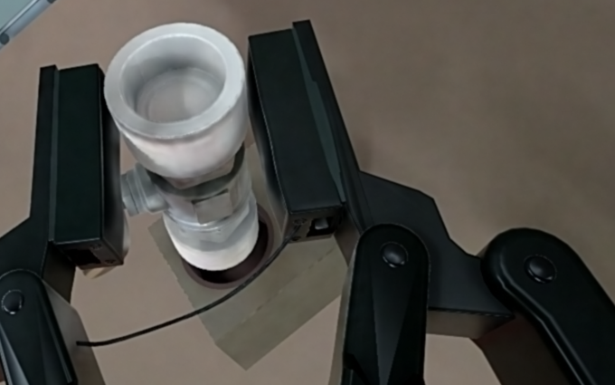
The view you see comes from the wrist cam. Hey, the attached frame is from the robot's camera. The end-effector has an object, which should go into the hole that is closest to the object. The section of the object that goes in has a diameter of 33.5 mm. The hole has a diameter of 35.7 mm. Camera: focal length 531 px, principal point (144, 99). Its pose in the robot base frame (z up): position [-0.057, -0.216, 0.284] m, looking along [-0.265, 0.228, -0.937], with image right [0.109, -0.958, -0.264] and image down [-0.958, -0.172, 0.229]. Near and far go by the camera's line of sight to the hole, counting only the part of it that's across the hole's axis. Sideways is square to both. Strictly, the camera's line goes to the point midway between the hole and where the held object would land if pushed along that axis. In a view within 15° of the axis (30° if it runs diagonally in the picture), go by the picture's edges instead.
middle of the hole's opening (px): (225, 240)
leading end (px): (214, 226)
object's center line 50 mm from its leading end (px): (198, 169)
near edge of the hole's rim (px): (251, 271)
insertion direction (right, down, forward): [0.47, 0.62, 0.63]
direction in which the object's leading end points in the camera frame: [0.20, 0.55, 0.81]
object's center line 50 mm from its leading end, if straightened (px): (154, 155)
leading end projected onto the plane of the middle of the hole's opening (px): (226, 241)
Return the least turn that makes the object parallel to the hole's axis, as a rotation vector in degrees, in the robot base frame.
[-13, 5, 13]
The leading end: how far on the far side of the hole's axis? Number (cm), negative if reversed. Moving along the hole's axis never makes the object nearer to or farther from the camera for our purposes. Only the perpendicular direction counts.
-0.07
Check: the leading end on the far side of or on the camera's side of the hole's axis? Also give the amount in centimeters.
camera's side, 0.07 cm
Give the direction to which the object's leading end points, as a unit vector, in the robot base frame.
[-0.72, -0.11, -0.69]
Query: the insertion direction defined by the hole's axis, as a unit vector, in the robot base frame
[-0.71, -0.42, -0.57]
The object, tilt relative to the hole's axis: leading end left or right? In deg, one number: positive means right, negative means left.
-9
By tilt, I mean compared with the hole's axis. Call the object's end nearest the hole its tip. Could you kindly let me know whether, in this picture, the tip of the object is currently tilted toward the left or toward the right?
The tip is tilted toward the left.
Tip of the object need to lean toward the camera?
Yes
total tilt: 19 deg
